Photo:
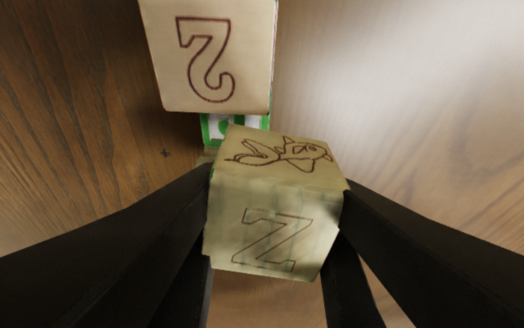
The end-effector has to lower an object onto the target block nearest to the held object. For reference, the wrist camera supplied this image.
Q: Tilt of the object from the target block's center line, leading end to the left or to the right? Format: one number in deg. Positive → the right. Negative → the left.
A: 1
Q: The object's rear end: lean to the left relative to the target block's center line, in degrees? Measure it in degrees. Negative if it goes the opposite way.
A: 1
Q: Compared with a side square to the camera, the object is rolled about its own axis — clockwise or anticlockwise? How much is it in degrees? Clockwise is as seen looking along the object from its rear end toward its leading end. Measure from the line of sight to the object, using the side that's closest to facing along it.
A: 13° clockwise
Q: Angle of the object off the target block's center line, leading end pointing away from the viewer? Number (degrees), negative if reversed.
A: 10
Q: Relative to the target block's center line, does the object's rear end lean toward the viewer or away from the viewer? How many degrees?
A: 10° toward
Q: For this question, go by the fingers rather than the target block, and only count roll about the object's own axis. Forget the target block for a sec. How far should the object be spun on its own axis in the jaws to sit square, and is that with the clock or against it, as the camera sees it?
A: 9 degrees against the clock
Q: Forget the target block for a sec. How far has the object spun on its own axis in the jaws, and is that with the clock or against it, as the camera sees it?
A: 9 degrees with the clock
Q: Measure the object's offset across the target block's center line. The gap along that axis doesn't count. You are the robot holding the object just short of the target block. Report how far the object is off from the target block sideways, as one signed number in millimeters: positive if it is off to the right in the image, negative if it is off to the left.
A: +14.8 mm
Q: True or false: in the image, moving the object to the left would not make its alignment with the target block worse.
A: True
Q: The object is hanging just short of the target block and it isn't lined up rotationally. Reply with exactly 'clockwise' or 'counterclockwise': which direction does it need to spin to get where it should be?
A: counterclockwise
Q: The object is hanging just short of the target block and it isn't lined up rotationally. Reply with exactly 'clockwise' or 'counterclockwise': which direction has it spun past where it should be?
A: clockwise
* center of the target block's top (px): (234, 120)
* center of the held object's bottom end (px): (268, 171)
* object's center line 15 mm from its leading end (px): (268, 198)
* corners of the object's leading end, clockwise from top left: (229, 121), (325, 139), (299, 211), (219, 198)
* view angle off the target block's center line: 30°
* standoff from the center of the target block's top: 30.6 mm
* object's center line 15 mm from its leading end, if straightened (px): (268, 205)
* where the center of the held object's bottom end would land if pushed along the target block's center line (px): (268, 125)
